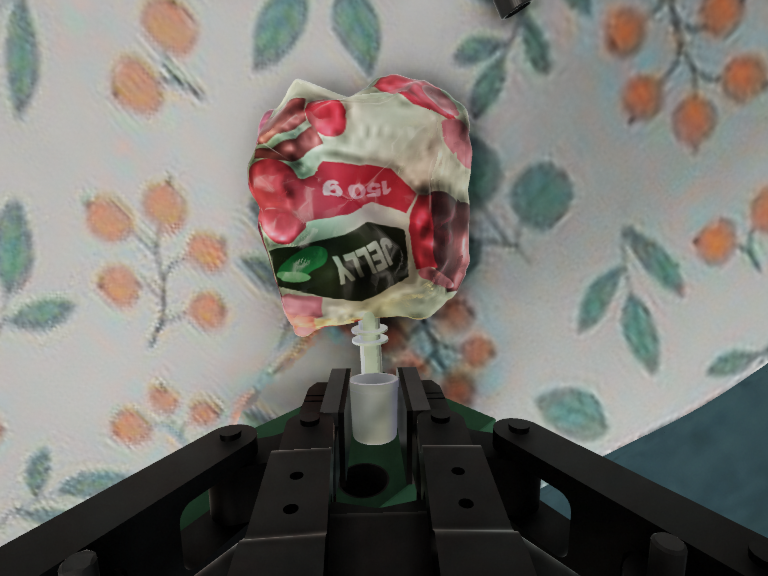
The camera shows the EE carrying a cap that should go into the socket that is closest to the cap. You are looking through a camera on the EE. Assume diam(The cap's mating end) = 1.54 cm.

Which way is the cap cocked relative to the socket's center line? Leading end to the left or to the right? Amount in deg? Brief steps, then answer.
Leading end at (375, 438)
20 mm back along its center line: (373, 378)
If it were straight, that would be at (373, 383)
The difference has a component of 0.7 px to the right
At about 3.07 px/mm, that's 0.7 / 3.07 = 0.2 mm
Its rear end leans asin(0.2 / 20) = 1° that way, so its leading end points to the left
So: Left, 1°
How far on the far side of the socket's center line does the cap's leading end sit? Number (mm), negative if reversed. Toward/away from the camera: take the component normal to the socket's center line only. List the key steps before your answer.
Leading end at (375, 438), socket at (363, 479)
Gap along the axis ≈ 14.7 mm
Pushed straight in, it lands at (376, 475)
Its miss has a component of 3.1 px further from the camera
Scale that way ≈ 2.0 px/mm
Offset = 3.1 / 2.0 = 1.6 mm
So: 1.6
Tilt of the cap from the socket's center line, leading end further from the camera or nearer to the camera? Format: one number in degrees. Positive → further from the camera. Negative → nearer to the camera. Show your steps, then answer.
If it were straight, the cap would be seen about 56° from end-on
It's seen about 69° from end-on
Its rear end leans 69 - 56 = 13° further from the camera, so its leading end points nearer to the camera
So: -13
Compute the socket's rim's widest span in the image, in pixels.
48 px
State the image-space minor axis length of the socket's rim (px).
33 px
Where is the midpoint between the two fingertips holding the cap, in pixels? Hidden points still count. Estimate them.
(374, 402)
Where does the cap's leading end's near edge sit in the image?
(375, 446)
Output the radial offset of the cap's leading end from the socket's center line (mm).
4.6 mm
